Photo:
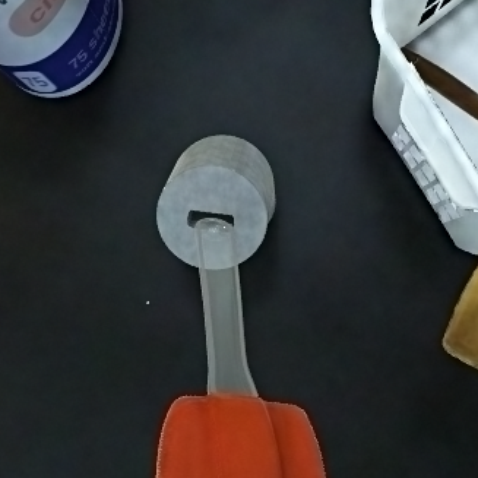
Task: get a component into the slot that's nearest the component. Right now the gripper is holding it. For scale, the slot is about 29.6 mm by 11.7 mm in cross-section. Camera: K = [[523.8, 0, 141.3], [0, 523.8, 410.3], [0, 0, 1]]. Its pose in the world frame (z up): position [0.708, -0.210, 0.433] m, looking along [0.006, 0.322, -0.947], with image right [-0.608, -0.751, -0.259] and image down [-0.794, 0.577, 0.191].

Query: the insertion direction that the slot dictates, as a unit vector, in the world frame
[0.43, -0.41, -0.81]
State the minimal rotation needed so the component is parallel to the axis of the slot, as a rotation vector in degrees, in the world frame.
[-10, 4, -7]
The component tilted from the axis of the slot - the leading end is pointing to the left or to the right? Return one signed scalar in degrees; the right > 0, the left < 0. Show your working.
Leading end at [212, 221]
50 mm back along its center line: [217, 259]
If it were straight, that would be at [197, 266]
The difference has a component of 17.0 px to the right
At about 1.82 px/mm, that's 17.0 / 1.82 = 9.3 mm
Its tail end leans asin(9.3 / 50) = 11° that way, so its leading end points to the left
Final answer: -11
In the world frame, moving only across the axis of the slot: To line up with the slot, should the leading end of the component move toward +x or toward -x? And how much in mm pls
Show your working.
Move to the right ≈ -1.0 mm, along [-0.83, -0.53, -0.17]
Move further from the camera ≈ 2.4 mm, along [-0.36, 0.74, -0.56]
x: -1.0 × -0.83 + 2.4 × -0.36 = 0.0 mm
Final answer: 0.0 mm
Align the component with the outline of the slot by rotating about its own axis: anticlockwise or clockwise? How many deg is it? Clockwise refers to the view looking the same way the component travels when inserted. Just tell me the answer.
3° anticlockwise
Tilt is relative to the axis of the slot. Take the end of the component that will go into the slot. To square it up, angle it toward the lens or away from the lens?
Toward the lens
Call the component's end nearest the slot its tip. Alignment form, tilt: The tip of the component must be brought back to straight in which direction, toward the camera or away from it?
The tip must be brought back 8° toward the camera.
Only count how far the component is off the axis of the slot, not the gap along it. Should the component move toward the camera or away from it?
away
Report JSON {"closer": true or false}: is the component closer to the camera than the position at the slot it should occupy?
{"closer": true}
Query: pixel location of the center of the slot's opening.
[210, 221]
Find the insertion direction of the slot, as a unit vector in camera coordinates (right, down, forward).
[0.25, -0.73, 0.64]
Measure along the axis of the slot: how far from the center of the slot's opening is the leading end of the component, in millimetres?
3.1 mm
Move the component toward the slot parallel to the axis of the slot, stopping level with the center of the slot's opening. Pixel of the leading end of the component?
[213, 218]
